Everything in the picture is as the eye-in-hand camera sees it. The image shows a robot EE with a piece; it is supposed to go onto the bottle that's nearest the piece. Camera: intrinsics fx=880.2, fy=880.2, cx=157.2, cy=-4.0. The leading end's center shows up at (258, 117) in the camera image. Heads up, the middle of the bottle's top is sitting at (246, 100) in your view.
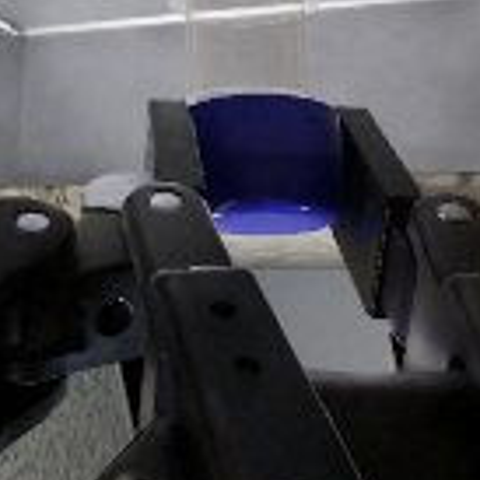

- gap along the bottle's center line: 6 mm
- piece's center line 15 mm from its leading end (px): (260, 197)
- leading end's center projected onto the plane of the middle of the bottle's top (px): (257, 85)
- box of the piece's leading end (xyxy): [178, 92, 339, 138]
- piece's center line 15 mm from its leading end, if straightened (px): (260, 199)
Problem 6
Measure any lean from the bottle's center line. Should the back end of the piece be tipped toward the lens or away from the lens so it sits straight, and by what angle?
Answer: Away from the lens, 6°
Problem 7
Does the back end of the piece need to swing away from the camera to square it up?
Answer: Yes
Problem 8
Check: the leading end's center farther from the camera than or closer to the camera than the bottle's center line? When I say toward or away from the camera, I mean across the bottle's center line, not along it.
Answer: closer
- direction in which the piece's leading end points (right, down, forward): [0.02, -0.91, 0.41]
